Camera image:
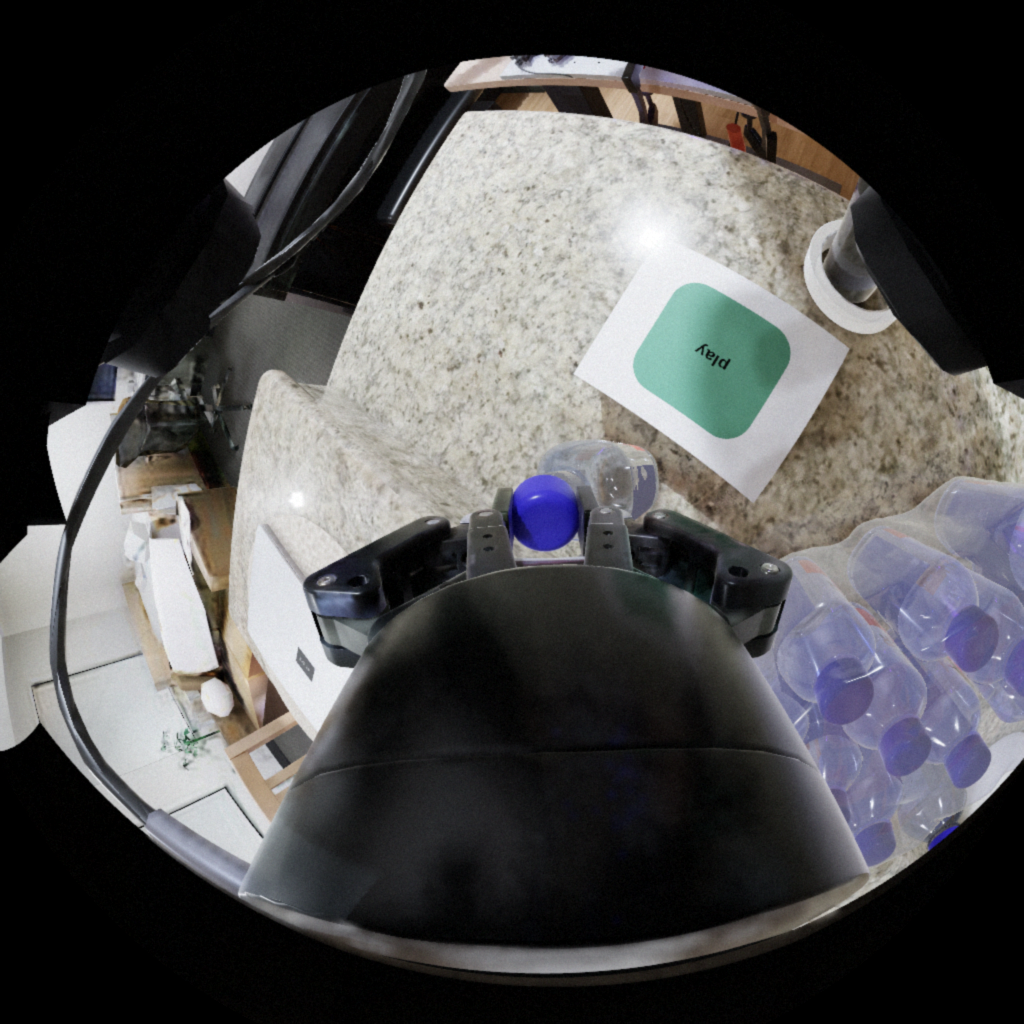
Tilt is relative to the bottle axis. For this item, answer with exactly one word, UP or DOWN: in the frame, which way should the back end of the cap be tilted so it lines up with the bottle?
UP
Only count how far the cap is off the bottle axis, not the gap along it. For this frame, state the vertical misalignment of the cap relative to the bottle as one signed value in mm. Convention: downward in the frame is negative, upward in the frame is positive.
-2.2 mm
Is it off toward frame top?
No
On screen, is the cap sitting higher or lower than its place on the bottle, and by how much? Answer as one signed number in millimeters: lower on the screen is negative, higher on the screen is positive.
-2.2 mm
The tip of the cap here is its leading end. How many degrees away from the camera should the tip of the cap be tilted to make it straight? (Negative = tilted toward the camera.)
-19.2°
